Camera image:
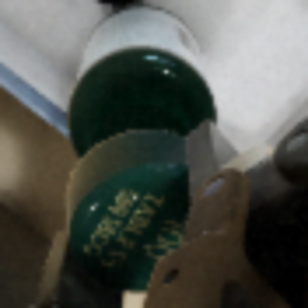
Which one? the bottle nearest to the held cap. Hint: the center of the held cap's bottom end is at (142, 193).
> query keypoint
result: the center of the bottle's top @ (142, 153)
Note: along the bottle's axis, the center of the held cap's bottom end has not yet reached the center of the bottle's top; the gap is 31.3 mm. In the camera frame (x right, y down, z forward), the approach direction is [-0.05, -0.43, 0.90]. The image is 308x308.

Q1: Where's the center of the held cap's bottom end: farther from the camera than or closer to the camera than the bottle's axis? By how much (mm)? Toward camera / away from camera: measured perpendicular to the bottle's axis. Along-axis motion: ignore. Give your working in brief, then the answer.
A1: Leading end at (142, 193), bottle at (142, 153)
Gap along the axis ≈ 31.3 mm
Pushed straight on, it lands at (142, 147)
Its miss has a component of 5.8 px closer to the camera
Scale that way ≈ 3.07 px/mm
Offset = 5.8 / 3.07 = 1.9 mm
Answer: 1.9 mm closer
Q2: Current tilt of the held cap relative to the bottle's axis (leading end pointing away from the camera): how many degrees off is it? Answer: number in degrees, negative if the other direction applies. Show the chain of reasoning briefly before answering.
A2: If it were straight, the held cap would be seen about 26° from end-on
It's seen about 38° from end-on
Its back end leans 38 - 26 = 12° farther from the camera, so its leading end points closer to the camera
Answer: -12
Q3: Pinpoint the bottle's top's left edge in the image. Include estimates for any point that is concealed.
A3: (90, 152)
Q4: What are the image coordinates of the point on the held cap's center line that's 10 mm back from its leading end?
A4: (148, 216)
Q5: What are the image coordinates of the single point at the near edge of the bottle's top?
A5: (142, 103)
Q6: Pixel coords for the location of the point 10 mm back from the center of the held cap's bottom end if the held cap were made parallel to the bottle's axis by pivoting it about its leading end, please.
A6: (141, 210)
